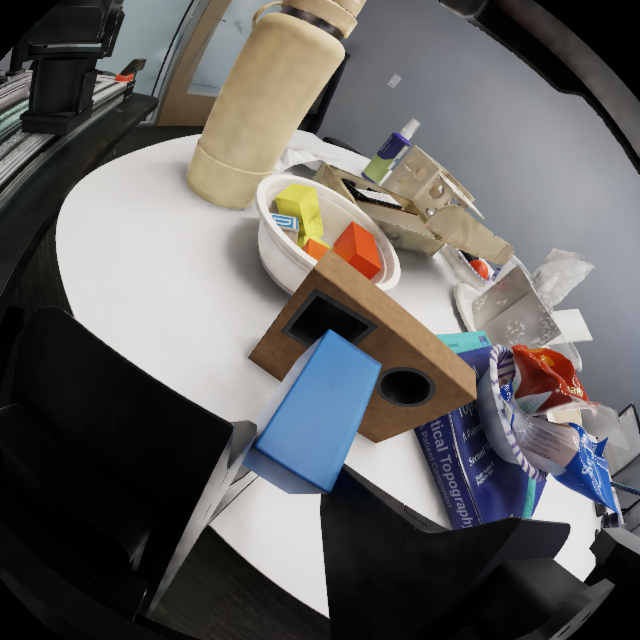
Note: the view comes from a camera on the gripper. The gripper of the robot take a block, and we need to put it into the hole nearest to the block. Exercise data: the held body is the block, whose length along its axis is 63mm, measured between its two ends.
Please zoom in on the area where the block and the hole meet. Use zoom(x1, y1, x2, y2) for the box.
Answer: zoom(200, 200, 500, 500)
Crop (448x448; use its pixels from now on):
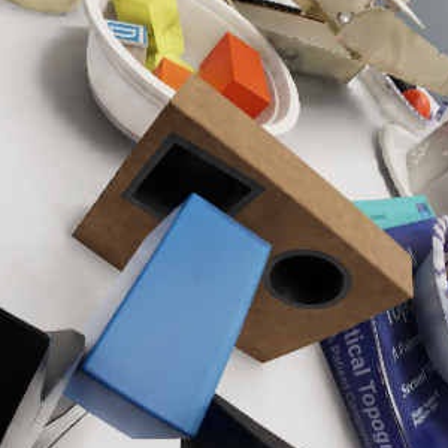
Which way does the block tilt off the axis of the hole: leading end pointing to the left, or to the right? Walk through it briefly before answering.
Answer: Leading end at [204, 240]
50 mm back along its center line: [132, 368]
If it were straight, that would be at [146, 374]
The difference has a component of 14.8 px to the left
At about 3.94 px/mm, that's 14.8 / 3.94 = 3.8 mm
Its back end leans asin(3.8 / 50) = 4° that way, so its leading end points to the right
So: Right
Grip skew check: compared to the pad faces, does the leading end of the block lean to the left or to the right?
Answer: Right
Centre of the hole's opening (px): [187, 192]
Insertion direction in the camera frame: [0.33, -0.59, 0.74]
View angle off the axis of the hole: 43°
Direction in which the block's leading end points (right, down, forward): [0.40, -0.57, 0.72]
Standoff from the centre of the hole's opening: 20.1 mm
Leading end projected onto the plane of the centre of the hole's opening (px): [220, 201]
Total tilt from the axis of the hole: 4°
